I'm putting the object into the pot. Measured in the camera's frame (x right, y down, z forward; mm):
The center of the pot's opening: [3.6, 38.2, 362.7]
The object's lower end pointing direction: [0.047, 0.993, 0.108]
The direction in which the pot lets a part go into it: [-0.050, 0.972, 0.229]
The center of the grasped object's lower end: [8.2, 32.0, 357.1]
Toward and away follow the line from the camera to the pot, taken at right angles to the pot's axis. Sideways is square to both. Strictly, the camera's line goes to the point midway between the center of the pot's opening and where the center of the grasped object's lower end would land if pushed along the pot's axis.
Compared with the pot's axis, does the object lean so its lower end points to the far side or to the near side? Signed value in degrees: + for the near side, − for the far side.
7
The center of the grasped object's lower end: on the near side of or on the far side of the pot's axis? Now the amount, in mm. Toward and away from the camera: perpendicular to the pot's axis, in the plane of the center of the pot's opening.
near side, 4 mm
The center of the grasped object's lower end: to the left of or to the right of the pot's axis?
right
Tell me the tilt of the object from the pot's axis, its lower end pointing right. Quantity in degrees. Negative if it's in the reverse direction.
6
